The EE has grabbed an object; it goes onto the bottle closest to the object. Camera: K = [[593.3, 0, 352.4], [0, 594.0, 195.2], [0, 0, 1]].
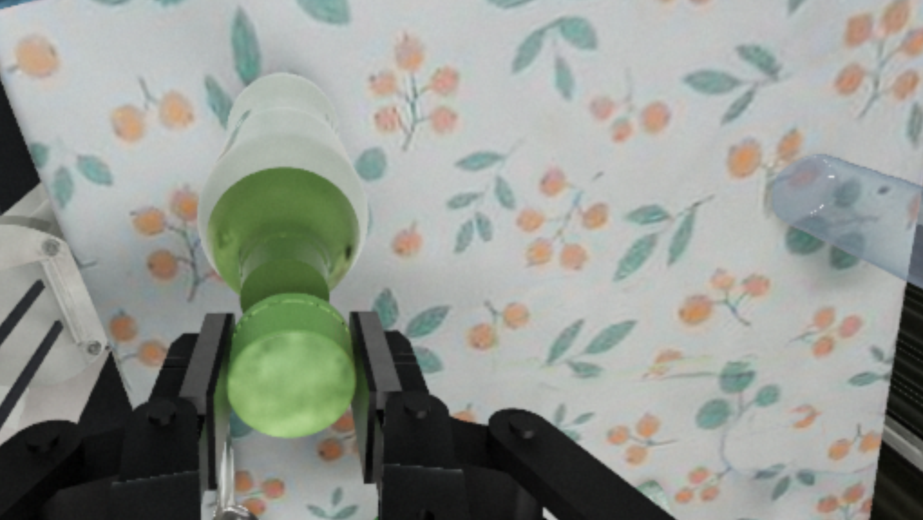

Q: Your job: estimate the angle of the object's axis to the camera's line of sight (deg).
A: 34°

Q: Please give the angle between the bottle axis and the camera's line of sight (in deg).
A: 30°

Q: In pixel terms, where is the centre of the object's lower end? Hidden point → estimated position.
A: [291, 345]

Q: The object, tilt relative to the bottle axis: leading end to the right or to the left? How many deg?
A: right, 1°

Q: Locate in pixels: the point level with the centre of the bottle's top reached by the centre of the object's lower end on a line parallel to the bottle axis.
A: [290, 305]

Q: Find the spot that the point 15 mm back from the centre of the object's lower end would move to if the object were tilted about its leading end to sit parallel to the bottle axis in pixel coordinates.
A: [292, 382]

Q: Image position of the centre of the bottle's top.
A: [285, 298]

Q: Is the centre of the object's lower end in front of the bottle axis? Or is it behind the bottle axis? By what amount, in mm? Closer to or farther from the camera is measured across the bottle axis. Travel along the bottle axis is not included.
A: behind, 2.3 mm

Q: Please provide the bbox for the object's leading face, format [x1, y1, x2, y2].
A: [231, 292, 351, 394]

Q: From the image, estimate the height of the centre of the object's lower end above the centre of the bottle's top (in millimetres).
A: 19.4 mm

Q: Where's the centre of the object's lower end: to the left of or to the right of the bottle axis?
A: right

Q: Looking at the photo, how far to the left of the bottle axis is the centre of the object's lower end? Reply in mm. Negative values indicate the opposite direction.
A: -1.6

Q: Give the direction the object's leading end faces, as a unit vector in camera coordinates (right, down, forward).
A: [-0.10, -0.34, 0.93]

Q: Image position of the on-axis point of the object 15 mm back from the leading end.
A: [292, 382]
